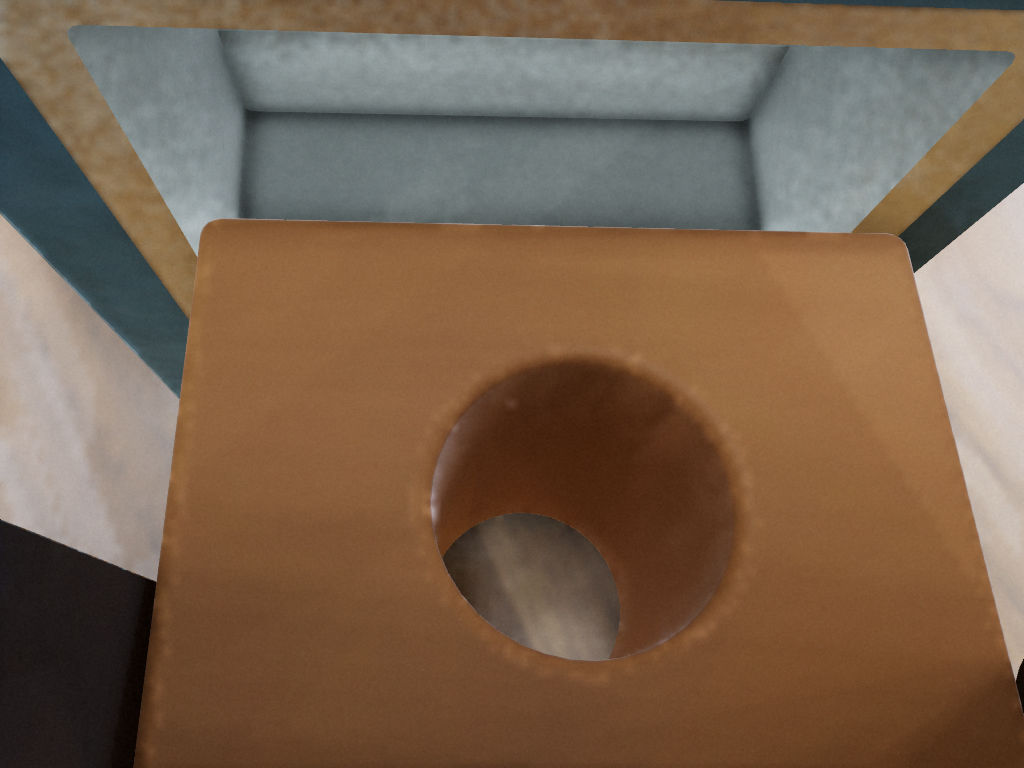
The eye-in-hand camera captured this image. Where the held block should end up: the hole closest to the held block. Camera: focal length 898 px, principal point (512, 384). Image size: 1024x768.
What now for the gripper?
Swing the held block's tail end 7° further from the camera, pivoting on its leading end. Shift the held block 11.9 mm nearer to the camera. Then slide it straight in.
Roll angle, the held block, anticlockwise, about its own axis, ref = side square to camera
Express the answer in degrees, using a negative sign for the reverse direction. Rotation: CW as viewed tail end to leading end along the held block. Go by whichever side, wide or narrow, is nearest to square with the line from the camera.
-8
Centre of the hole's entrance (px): (528, 216)
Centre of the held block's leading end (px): (536, 341)
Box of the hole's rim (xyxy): [60, 24, 1023, 316]
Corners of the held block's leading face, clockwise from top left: (199, 211), (908, 228), (741, 419), (279, 419)
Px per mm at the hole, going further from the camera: 5.7
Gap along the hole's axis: 6.8 mm
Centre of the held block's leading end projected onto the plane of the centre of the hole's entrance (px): (533, 274)
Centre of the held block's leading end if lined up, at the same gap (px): (530, 291)
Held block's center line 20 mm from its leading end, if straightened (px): (544, 556)
